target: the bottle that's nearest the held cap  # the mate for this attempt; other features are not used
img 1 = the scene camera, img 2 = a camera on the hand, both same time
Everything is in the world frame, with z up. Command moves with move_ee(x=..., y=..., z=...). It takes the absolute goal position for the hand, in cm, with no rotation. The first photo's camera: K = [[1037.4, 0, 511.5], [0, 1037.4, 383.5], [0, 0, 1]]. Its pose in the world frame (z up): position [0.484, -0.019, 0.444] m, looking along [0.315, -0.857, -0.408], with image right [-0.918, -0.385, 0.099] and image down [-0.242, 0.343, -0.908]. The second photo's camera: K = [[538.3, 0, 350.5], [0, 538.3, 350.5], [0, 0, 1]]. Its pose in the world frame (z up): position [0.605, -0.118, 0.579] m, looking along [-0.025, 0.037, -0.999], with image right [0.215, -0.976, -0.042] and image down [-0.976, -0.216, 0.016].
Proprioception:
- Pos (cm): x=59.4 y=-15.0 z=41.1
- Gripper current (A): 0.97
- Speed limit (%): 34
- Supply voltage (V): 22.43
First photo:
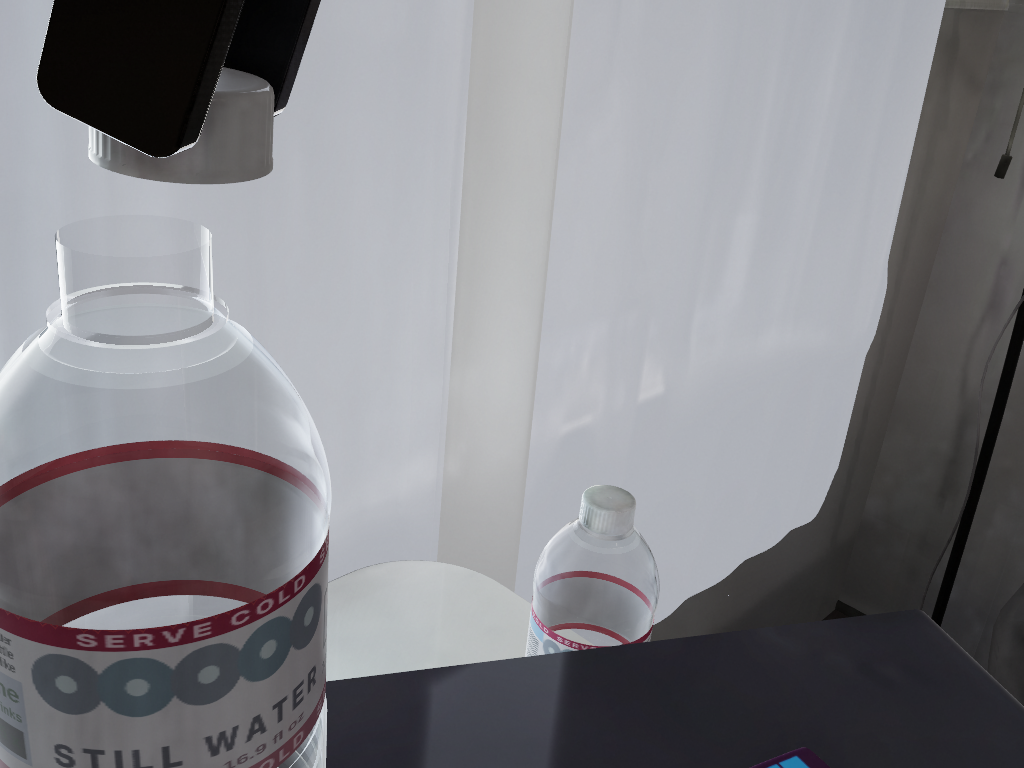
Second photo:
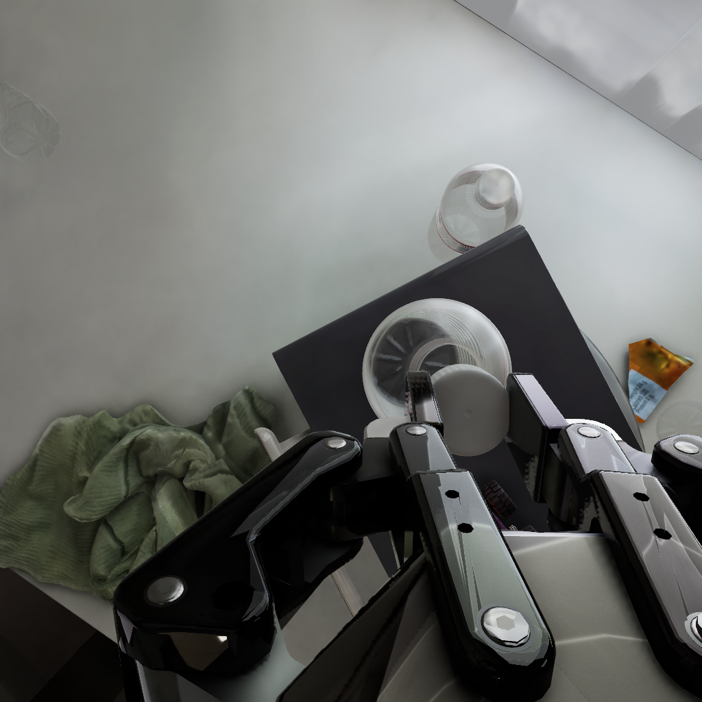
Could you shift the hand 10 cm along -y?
move_ee(x=59.4, y=-25.0, z=41.1)
